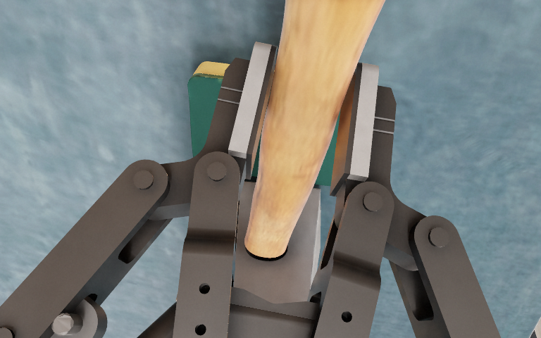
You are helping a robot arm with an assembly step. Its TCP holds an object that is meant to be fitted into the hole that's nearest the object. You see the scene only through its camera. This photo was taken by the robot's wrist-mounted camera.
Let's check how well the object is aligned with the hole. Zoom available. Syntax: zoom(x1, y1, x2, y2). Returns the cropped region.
zoom(220, 180, 320, 280)
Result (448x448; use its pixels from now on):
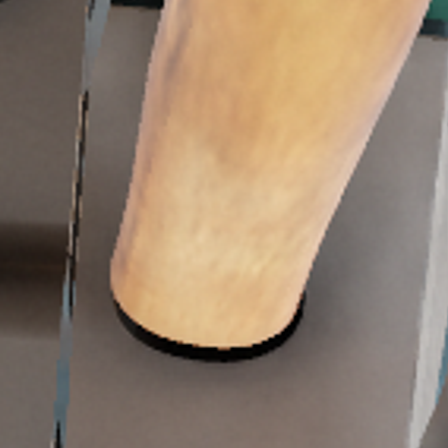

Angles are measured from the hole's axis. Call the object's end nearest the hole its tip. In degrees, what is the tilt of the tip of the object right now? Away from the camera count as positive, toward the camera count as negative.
+4.5°

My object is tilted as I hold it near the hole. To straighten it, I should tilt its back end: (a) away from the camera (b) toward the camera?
a

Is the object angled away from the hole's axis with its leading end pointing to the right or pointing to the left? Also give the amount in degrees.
Left, 8.3°

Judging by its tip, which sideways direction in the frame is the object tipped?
Left
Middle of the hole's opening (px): [208, 293]
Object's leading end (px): [204, 282]
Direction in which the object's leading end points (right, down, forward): [-0.08, 0.41, 0.91]
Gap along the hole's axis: 5.0 mm
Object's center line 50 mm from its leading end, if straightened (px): [168, 168]
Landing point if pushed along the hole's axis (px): [207, 292]
